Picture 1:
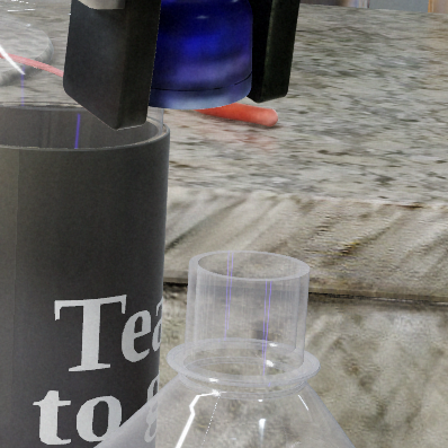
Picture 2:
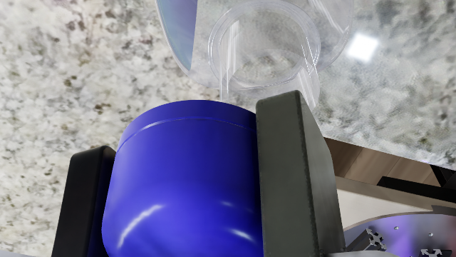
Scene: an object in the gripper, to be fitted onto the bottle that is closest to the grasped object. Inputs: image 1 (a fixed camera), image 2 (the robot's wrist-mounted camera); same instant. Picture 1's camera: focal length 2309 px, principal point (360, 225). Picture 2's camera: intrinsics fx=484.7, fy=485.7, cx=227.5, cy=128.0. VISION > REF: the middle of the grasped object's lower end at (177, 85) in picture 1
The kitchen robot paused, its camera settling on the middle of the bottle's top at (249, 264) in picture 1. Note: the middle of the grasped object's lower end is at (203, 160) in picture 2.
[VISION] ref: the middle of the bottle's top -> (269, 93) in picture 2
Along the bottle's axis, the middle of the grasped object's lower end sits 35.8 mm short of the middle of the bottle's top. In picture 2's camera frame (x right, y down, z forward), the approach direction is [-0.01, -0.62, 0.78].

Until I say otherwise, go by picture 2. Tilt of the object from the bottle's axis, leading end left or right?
Right
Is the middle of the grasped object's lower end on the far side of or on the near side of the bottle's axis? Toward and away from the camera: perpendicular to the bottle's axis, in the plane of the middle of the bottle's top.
Near side
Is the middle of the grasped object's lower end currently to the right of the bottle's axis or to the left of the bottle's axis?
Left
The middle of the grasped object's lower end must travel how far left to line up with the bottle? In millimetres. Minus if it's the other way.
-14.5
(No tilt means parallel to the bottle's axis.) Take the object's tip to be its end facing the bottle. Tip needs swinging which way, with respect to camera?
Away from the camera.
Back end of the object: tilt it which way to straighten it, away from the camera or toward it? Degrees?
Toward the camera, 8°
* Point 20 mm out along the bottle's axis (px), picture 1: (255, 171)
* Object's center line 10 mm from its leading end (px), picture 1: (179, 39)
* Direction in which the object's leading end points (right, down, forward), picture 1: [-0.07, 0.93, 0.37]
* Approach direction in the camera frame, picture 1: [-0.07, 0.97, 0.23]
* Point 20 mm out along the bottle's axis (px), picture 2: (276, 145)
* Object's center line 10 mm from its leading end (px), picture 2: (199, 207)
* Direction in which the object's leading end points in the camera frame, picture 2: [0.03, -0.73, 0.69]
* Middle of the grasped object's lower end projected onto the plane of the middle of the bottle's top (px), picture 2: (208, 59)
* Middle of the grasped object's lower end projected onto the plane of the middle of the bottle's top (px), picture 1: (169, 253)
